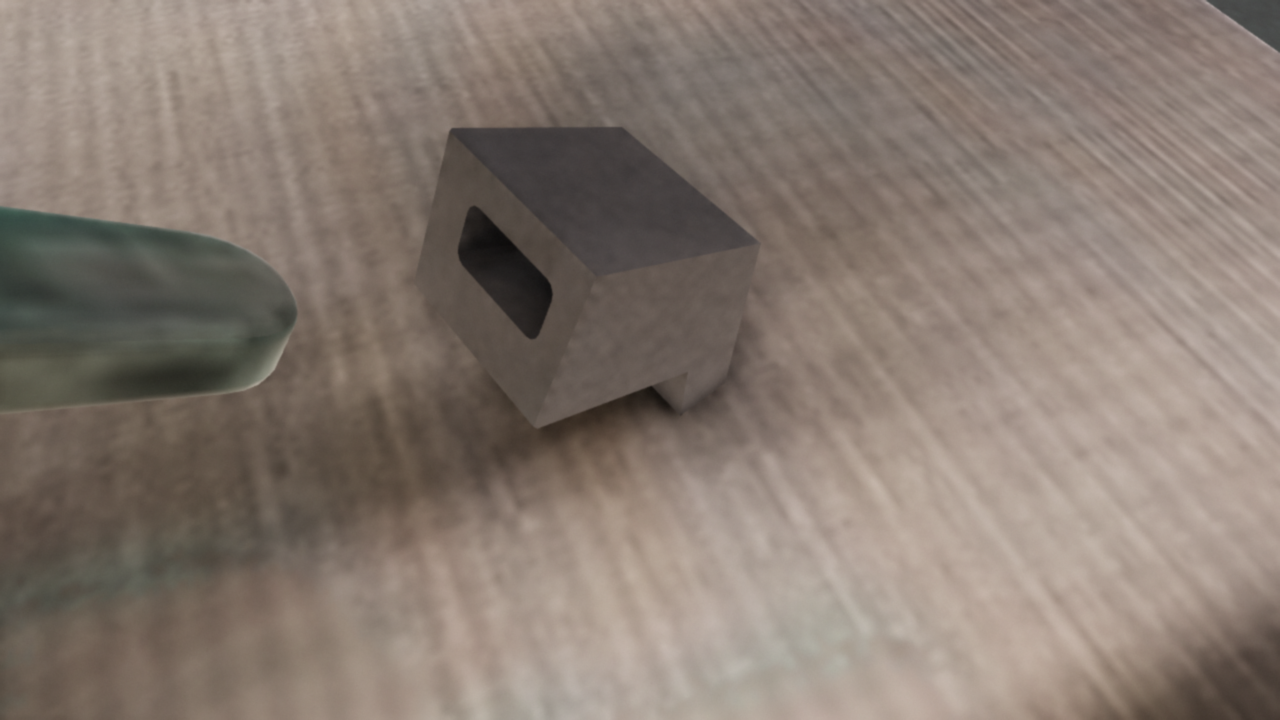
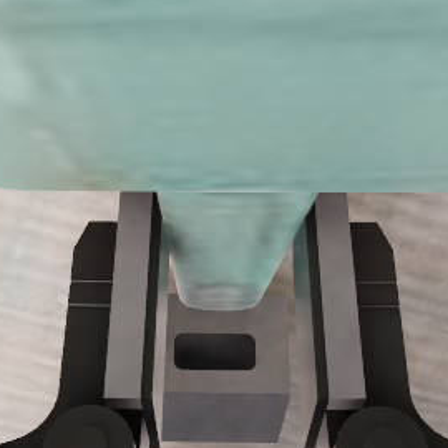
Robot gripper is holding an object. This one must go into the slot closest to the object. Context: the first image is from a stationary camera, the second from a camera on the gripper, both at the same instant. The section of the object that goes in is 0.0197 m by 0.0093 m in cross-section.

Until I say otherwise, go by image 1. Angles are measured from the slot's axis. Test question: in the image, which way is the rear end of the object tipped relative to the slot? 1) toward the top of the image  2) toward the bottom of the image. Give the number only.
1

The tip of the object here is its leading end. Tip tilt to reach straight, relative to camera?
11° toward the camera.

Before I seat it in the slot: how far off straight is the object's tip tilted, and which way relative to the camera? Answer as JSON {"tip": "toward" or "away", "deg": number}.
{"tip": "away", "deg": 11}
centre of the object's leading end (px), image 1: (279, 311)
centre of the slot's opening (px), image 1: (502, 271)
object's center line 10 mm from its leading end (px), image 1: (182, 309)
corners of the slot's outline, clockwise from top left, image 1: (470, 199), (556, 288), (534, 345), (455, 257)
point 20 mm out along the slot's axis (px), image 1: (369, 295)
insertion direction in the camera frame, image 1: [0.68, -0.23, 0.70]
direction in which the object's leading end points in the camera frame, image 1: [0.55, -0.03, 0.83]
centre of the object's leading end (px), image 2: (219, 292)
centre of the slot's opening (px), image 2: (214, 351)
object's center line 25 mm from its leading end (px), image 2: (223, 262)
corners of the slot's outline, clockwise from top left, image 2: (174, 332), (255, 334), (256, 370), (173, 369)
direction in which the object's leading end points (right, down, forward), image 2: [-0.03, 0.22, 0.97]
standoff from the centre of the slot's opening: 31 mm
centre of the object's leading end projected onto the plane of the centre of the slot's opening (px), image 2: (215, 351)
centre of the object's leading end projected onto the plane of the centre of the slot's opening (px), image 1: (502, 272)

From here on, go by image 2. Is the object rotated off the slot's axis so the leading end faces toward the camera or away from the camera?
away

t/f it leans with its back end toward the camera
true
